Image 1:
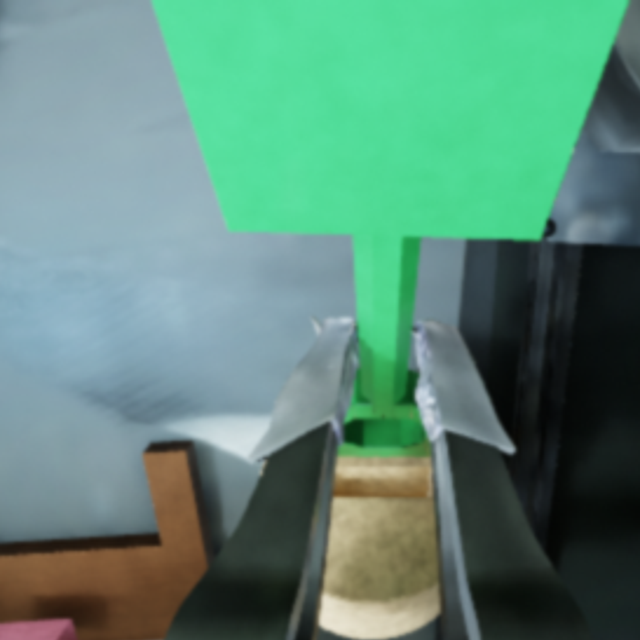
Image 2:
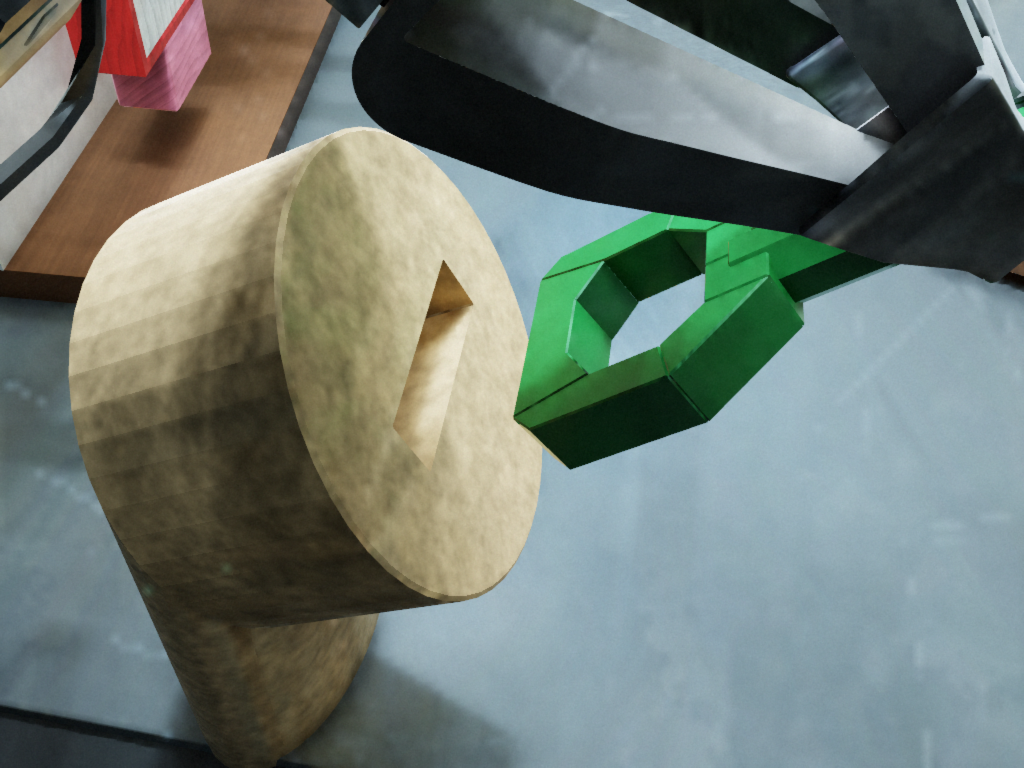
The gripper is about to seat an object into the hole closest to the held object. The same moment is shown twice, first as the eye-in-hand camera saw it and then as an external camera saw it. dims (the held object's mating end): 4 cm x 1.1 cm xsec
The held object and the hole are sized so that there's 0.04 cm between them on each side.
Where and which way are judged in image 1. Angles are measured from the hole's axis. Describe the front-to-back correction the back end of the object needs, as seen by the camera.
Leaning away from the camera
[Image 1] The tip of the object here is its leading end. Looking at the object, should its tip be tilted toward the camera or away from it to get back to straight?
toward
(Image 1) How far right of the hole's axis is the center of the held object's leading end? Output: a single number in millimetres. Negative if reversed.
2.6
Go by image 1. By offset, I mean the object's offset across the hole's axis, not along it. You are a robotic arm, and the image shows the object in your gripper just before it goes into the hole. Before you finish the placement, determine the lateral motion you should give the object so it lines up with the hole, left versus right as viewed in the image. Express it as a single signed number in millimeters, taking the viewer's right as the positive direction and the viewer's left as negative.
-2.6 mm
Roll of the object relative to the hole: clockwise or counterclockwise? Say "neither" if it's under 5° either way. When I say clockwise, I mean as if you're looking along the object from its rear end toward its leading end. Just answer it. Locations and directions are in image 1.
neither
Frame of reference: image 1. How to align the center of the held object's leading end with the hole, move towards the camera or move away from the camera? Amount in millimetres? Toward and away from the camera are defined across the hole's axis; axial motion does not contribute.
towards, 5.1 mm
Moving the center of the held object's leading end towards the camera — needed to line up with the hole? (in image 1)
yes
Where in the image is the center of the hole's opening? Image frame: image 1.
(375, 481)
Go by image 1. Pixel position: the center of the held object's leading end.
(382, 441)
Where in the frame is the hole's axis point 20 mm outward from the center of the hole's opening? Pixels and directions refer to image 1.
(374, 453)
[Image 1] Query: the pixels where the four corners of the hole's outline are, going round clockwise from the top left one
(319, 467), (430, 466), (432, 496), (316, 497)
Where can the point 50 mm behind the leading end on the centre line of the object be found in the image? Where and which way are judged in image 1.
(383, 374)
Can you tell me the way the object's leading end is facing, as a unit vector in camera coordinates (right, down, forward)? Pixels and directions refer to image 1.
[-0.07, 0.51, 0.86]
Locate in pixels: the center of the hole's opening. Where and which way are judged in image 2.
(437, 359)
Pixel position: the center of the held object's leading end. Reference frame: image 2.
(546, 364)
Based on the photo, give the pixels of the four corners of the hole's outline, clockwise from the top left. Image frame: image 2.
(443, 258), (473, 303), (430, 472), (392, 426)
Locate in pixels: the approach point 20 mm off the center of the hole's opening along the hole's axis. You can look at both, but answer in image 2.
(539, 332)
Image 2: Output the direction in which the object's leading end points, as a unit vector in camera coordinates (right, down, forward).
[-0.78, 0.33, 0.54]
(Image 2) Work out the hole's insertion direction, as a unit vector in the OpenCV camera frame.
[-0.88, 0.21, 0.42]
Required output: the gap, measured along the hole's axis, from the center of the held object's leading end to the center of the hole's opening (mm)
19.1 mm
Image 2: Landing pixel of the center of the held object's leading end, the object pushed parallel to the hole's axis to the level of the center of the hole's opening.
(448, 389)
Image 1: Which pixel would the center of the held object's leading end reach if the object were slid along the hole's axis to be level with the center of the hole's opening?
(382, 469)
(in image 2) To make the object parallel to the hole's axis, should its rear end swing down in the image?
yes
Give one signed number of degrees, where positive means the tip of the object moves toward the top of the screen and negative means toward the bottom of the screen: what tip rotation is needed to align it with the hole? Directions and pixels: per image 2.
8.0
